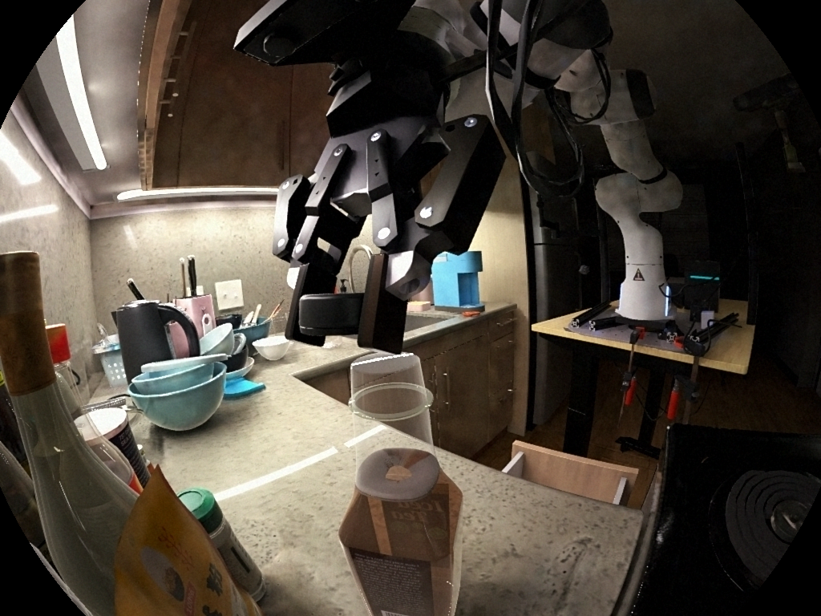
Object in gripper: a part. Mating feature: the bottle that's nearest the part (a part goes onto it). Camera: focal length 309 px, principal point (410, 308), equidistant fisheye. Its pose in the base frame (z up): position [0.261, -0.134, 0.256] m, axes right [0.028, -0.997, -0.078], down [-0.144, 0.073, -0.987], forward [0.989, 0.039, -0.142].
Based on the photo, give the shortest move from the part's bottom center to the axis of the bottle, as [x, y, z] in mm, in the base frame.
[-2.6, -17.5, 0.0]
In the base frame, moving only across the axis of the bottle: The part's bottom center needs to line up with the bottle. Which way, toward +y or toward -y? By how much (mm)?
17.5 mm -y
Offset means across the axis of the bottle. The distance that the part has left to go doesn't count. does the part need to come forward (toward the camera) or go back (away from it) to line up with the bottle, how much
forward, 6.1 mm
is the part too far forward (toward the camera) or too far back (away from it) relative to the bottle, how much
too far back, 6.1 mm
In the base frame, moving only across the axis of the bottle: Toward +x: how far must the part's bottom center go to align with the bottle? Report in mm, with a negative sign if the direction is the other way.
-2.6
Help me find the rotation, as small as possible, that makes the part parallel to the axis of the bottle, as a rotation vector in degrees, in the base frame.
[-2, -5, 0]
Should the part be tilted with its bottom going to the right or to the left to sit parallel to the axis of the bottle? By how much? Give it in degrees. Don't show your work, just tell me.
3.3° right
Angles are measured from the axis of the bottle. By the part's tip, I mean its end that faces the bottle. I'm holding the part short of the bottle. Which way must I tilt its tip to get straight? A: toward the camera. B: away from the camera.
B
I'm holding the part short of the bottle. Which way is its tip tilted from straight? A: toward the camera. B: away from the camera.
A
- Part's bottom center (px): (344, 329)
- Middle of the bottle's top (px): (385, 361)
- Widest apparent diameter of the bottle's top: 69 px
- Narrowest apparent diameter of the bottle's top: 21 px
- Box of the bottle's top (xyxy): [350, 351, 419, 373]
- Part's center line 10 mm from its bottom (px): (343, 307)
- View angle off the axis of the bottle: 72.5°
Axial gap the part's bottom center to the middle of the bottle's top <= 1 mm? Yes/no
No
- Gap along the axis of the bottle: 14.7 mm
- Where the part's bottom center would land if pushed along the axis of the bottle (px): (348, 361)
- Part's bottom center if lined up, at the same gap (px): (381, 328)
